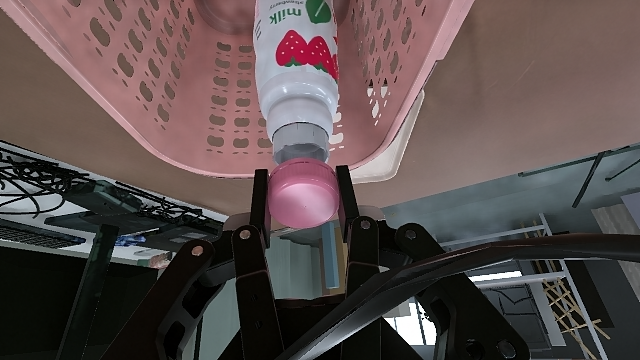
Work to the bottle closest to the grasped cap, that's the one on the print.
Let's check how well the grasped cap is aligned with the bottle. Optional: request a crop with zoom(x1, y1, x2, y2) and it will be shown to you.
zoom(270, 120, 380, 230)
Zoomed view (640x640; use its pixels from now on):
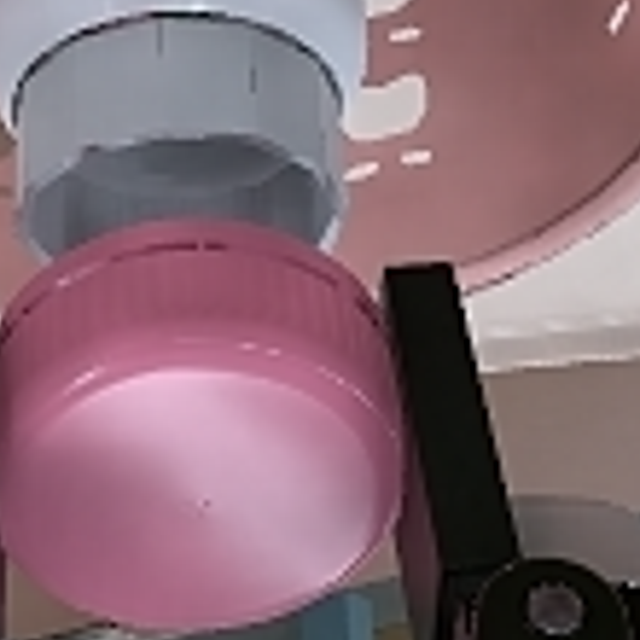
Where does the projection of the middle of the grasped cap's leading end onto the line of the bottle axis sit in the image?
[190, 383]
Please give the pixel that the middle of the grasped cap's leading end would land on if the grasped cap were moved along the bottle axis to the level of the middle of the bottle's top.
[184, 223]
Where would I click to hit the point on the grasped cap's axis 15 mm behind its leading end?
[199, 492]
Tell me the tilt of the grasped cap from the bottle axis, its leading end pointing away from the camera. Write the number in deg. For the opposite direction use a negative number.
23
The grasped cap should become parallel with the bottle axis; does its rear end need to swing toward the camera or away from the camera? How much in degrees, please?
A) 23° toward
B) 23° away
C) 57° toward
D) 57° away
B
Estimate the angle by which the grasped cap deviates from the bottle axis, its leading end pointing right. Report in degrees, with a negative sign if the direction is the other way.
-1
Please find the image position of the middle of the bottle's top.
[182, 224]
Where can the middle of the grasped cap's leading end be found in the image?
[192, 382]
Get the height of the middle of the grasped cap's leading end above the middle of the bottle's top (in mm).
18.2 mm
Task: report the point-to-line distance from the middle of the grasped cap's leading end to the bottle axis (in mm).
0.3 mm
